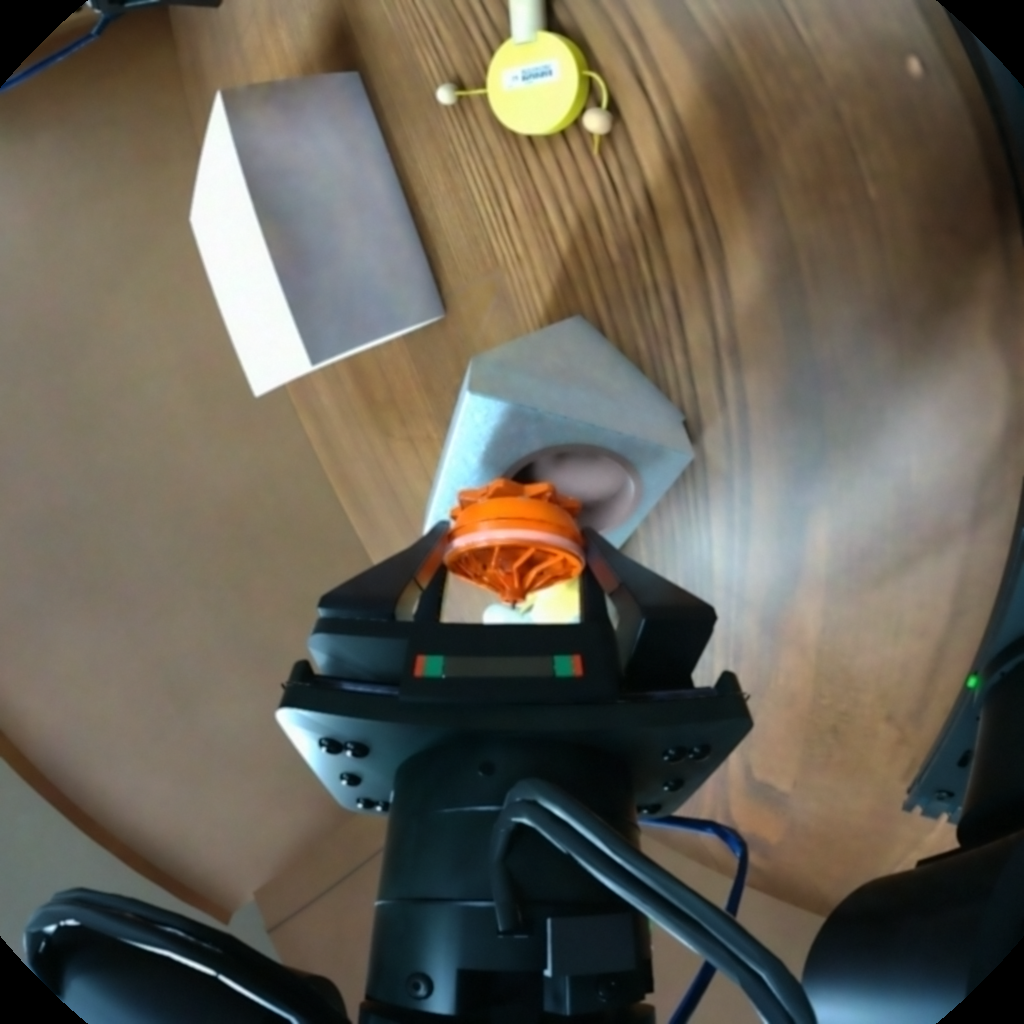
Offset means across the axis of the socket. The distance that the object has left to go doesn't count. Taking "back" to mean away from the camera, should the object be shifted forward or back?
back
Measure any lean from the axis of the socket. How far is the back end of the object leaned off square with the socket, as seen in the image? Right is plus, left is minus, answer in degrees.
-3°
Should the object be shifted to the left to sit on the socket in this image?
No
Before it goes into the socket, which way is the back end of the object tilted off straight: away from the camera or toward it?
The back end is tilted 14° away from the camera.
